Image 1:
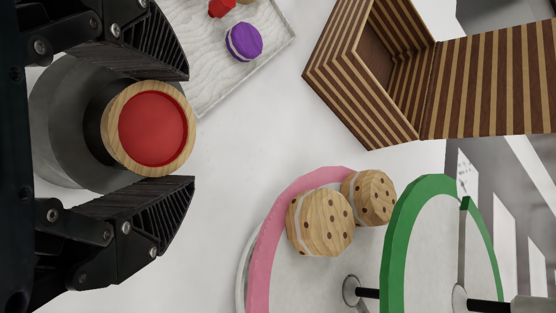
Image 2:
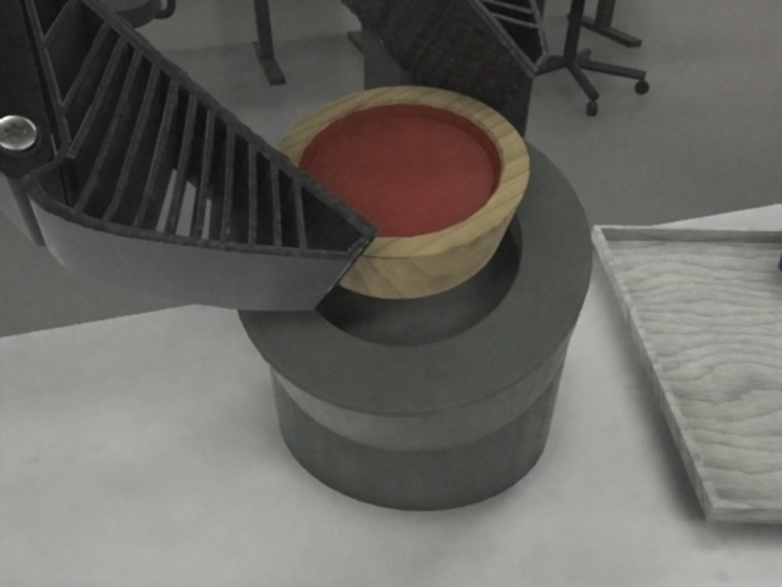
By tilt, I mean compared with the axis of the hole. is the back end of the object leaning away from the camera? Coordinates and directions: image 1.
no

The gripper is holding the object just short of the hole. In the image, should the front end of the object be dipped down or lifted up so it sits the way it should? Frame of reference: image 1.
up

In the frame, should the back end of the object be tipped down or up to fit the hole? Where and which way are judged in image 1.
down

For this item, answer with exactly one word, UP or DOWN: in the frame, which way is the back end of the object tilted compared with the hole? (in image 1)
UP

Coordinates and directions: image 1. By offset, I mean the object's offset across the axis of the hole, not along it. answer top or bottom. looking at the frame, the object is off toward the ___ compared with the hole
bottom

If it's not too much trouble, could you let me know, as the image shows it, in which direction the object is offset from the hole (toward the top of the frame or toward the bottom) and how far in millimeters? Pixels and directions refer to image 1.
Toward the bottom of the frame, 1 mm
